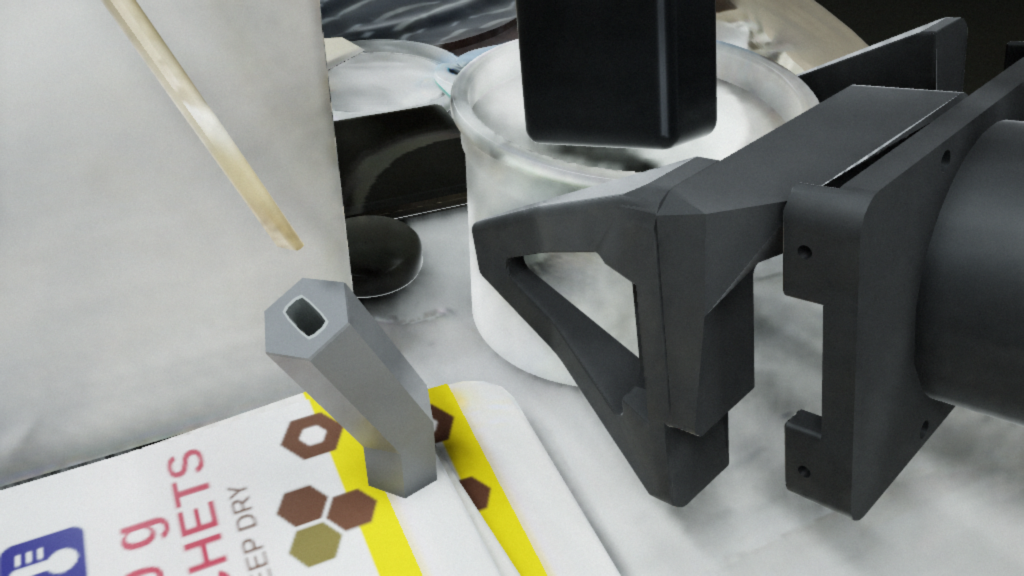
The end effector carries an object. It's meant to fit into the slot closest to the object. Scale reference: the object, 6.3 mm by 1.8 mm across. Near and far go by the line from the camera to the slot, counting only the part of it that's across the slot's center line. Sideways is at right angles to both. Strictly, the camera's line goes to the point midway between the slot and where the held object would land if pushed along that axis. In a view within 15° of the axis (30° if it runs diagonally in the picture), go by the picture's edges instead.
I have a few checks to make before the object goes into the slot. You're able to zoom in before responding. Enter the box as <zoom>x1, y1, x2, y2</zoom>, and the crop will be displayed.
<zoom>120, 90, 410, 380</zoom>
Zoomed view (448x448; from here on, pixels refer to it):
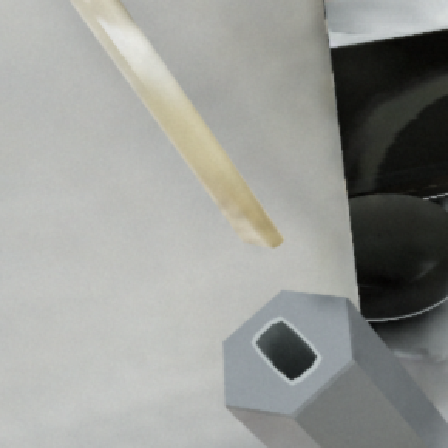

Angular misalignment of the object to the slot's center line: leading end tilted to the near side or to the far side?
Near side

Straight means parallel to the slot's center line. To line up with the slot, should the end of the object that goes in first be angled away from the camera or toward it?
away

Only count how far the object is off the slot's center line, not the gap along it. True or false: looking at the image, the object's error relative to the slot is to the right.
True

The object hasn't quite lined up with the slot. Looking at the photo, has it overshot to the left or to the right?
It has overshot to the right.

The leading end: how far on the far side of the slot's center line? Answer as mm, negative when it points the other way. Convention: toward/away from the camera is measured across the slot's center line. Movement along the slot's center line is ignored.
1.9

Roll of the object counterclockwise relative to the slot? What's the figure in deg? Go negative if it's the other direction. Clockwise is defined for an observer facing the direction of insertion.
17

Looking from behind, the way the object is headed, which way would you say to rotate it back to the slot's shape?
Clockwise.

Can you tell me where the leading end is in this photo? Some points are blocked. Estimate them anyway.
(263,239)

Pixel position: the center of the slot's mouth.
(286,350)

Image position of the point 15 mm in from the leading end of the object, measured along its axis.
(182,125)

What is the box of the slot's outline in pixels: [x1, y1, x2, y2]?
[255, 321, 316, 380]

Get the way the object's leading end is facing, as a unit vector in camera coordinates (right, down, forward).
[0.37, 0.71, 0.60]

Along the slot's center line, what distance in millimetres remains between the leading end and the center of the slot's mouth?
12.7 mm

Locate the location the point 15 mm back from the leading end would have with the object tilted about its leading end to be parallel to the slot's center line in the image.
(185,146)

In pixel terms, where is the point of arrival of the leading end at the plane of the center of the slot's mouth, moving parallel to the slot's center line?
(319,306)

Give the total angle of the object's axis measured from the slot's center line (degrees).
15
